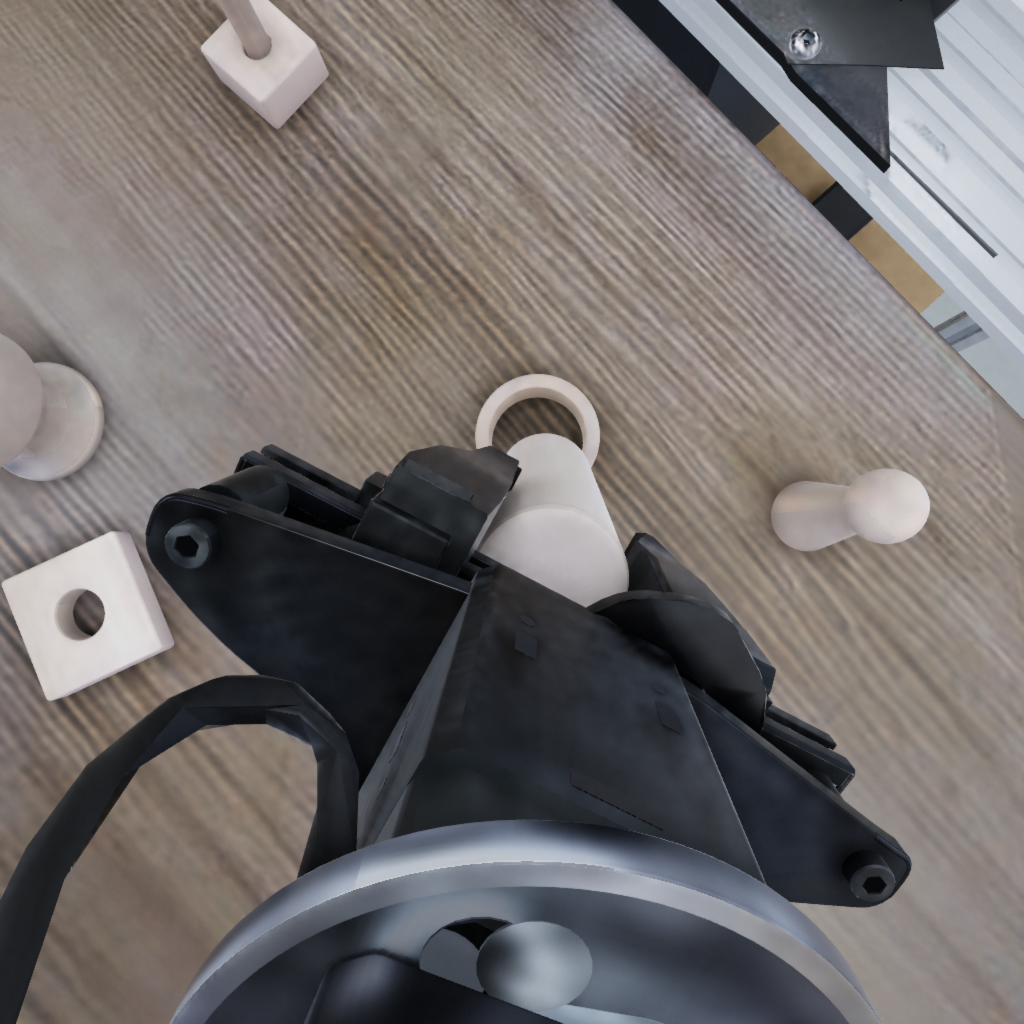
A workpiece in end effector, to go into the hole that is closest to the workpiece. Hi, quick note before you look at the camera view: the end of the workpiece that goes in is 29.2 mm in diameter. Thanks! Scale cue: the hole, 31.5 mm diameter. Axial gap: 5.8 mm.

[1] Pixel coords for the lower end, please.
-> (544, 479)
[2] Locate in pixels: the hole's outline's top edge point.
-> (537, 386)
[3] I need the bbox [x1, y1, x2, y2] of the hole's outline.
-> [488, 386, 586, 483]
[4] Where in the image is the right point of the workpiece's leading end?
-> (591, 479)
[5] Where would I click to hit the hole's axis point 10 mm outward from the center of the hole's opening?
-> (537, 429)
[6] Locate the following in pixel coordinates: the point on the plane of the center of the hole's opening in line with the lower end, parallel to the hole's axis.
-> (544, 481)
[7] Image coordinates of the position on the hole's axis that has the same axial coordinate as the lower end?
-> (537, 431)
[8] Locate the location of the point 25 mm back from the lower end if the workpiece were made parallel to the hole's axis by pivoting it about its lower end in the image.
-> (546, 469)
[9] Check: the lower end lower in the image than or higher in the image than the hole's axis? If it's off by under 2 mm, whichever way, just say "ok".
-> lower
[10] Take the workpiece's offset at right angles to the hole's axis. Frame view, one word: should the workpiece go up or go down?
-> up
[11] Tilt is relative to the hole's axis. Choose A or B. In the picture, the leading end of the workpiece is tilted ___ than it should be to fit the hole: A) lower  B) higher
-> B
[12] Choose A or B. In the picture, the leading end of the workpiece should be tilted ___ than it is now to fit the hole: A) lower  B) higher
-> A
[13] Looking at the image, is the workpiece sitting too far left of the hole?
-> No
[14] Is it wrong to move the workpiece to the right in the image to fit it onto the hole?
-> Yes
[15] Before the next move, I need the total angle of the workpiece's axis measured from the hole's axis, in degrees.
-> 18°
